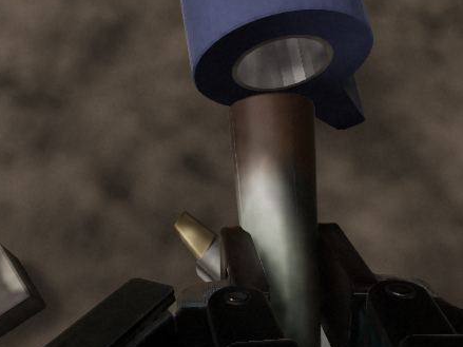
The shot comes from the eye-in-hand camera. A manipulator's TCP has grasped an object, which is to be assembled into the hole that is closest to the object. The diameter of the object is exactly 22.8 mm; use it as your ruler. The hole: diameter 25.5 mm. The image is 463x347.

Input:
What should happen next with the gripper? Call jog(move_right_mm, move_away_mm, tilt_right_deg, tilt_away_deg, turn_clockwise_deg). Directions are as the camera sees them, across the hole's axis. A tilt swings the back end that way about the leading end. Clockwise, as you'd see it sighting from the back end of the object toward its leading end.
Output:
jog(5.4, 6.2, 7, -5, 0)
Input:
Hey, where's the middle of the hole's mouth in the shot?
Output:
(282, 64)
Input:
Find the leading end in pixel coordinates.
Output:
(270, 108)
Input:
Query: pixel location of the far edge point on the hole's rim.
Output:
(285, 86)
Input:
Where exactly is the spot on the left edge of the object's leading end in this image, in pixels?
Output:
(227, 113)
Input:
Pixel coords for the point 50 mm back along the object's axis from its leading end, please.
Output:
(283, 299)
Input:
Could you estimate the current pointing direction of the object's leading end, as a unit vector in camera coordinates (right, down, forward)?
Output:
[-0.03, -0.97, 0.23]
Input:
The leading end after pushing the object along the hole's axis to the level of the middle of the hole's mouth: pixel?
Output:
(260, 58)
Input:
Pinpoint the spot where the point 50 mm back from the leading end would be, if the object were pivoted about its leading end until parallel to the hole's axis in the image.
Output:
(307, 293)
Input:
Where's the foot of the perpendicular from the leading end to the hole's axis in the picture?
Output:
(292, 114)
